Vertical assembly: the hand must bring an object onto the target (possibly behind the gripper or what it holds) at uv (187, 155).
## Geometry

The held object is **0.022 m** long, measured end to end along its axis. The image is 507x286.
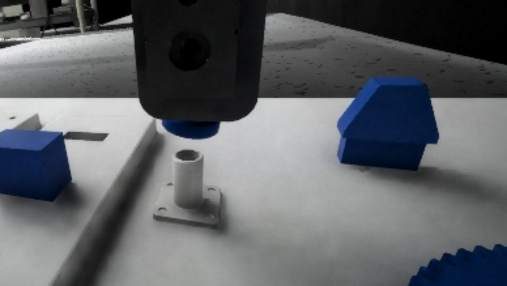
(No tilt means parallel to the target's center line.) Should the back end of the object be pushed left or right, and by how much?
Left, 9°
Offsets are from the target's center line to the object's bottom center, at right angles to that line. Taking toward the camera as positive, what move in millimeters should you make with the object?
-3.9 mm
